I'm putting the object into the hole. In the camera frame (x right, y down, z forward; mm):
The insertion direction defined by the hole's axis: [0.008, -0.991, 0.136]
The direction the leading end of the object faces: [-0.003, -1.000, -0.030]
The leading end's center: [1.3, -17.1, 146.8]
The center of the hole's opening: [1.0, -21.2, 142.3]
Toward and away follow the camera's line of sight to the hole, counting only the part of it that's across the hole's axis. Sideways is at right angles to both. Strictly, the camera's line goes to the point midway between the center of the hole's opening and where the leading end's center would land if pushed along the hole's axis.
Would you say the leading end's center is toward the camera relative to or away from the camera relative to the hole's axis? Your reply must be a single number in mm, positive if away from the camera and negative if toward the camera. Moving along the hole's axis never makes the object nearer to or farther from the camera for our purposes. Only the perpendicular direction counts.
5
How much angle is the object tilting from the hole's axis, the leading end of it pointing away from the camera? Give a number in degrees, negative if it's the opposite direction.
-10
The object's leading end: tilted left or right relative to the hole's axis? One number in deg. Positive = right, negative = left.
-1
